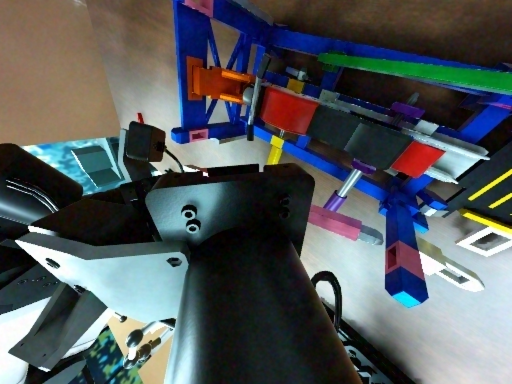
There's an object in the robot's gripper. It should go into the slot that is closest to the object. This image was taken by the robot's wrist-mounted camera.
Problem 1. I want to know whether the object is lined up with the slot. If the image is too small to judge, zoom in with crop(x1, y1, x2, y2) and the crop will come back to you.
crop(300, 170, 440, 310)
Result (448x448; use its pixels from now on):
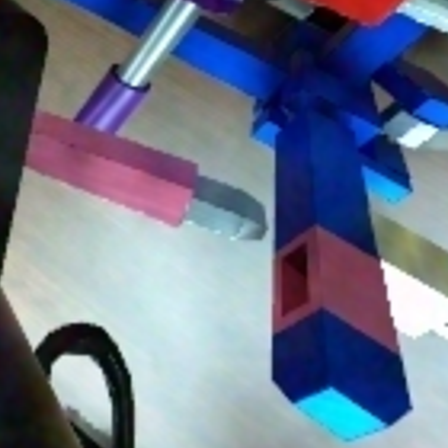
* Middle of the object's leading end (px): x=263, y=223
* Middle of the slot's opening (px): x=295, y=278
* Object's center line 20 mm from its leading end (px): x=154, y=182
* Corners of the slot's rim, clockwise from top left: x=282, y=259, x=307, y=242, x=309, y=300, x=281, y=317
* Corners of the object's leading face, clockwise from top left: x=265, y=202, x=269, y=227, x=260, y=245, x=257, y=219
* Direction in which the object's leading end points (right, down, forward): [0.82, 0.30, -0.49]
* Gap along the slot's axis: 8.3 mm
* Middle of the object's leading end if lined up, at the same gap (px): x=249, y=250
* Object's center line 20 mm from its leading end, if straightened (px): x=166, y=164
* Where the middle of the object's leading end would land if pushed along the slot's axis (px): x=307, y=250
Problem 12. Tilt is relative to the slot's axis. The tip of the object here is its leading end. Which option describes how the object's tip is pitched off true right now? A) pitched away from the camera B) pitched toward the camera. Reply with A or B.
B
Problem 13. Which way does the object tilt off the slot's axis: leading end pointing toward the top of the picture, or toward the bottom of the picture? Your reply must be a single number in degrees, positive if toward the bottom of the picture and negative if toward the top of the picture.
-14
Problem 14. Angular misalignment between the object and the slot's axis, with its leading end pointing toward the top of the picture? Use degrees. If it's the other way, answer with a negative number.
+14
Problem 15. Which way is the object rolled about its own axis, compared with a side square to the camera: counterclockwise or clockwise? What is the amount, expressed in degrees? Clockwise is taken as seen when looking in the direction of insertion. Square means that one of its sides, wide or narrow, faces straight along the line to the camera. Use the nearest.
Clockwise, 26°
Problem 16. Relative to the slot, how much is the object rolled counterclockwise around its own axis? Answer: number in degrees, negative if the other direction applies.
+10
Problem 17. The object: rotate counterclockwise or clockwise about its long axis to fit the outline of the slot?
Clockwise
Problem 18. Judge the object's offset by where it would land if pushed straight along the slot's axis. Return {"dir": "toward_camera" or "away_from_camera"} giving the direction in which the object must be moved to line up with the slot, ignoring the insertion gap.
{"dir": "toward_camera"}
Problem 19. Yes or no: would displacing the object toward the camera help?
Yes
